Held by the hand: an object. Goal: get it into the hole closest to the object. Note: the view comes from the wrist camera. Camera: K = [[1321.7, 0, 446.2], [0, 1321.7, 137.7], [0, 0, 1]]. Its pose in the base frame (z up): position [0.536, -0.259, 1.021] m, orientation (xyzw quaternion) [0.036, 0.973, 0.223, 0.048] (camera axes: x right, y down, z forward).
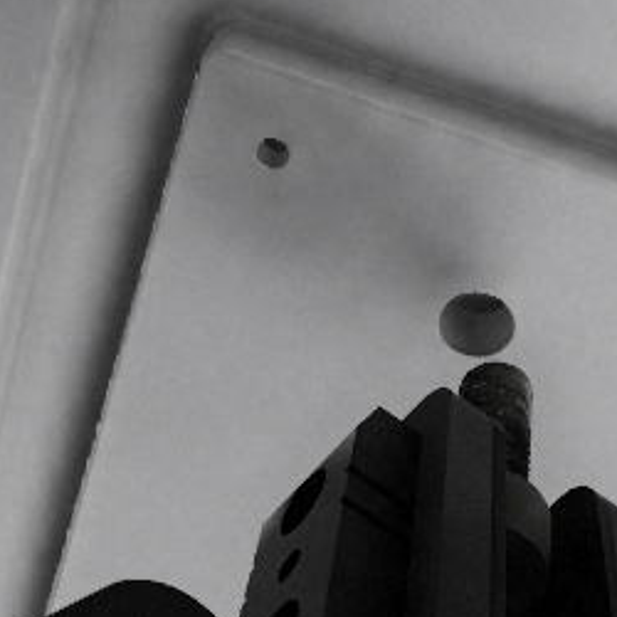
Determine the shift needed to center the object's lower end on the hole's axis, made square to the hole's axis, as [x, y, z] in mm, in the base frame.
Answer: [2.6, -1.9, 0.0]
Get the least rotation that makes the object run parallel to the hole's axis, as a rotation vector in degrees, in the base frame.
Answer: [0, 0, 0]
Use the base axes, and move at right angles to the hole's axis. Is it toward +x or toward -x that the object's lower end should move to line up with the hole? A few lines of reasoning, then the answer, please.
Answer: Move to the right ≈ -2.9 mm, along [-0.99, 0.15, 0.00]
Move further from the camera ≈ -1.5 mm, along [0.15, 0.99, 0.00]
x: -2.9 × -0.99 + -1.5 × 0.15 = 2.6 mm
Final answer: +x
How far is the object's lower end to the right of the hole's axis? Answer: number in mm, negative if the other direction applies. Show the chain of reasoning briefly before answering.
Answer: Leading end at (495, 390), hole at (476, 325)
Gap along the axis ≈ 10.2 mm
Pushed straight in, it lands at (499, 338)
Its miss has a component of 24.4 px to the right
Scale that way ≈ 8.44 px/mm
Offset = 24.4 / 8.44 = 2.9 mm
Final answer: 2.9
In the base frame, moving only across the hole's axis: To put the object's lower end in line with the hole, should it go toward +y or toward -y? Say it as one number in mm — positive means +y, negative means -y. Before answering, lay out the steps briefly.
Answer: Move to the right ≈ -2.9 mm, along [-0.99, 0.15, 0.00]
Move further from the camera ≈ -1.5 mm, along [0.15, 0.99, 0.00]
y: -2.9 × 0.15 + -1.5 × 0.99 = -1.9 mm
Final answer: -1.9
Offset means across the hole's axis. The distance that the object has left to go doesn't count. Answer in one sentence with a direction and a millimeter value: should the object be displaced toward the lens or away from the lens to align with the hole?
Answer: It should be displaced 1.5 mm toward the lens.
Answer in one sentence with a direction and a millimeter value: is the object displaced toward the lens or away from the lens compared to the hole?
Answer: It is displaced 1.5 mm away from the lens.
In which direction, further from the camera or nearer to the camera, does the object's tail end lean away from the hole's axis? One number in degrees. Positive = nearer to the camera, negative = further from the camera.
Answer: 0
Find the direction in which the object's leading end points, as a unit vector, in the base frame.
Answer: [0.00, 0.00, -1.00]
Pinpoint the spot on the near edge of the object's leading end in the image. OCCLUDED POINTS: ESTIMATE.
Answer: (498, 360)
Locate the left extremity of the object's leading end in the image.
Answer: (459, 386)
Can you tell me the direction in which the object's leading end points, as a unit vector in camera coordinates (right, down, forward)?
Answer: [0.08, -0.44, 0.90]
